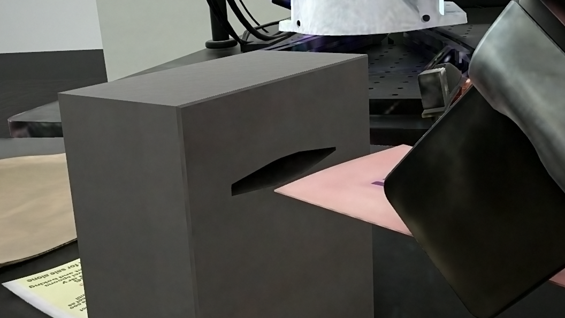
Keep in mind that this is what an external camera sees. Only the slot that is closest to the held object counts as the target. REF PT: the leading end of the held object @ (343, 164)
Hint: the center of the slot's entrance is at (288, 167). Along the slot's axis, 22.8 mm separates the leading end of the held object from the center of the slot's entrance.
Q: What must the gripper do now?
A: Swing the held object's rear end 6.3° up in the image and 8.9° away from the camera, pivoting on its leading end. Shift the held object 2 mm down in the image and 15 mm away from the camera. Then guide it straight in.

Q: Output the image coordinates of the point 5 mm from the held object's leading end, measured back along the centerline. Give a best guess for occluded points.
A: (363, 170)

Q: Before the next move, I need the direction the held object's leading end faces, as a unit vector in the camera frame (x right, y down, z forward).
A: [-0.66, -0.20, 0.73]

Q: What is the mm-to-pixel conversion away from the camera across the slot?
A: 2.7

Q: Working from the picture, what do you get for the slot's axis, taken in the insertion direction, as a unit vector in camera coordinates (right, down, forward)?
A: [-0.78, -0.11, 0.61]

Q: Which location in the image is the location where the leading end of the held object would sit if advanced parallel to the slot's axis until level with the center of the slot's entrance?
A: (247, 149)
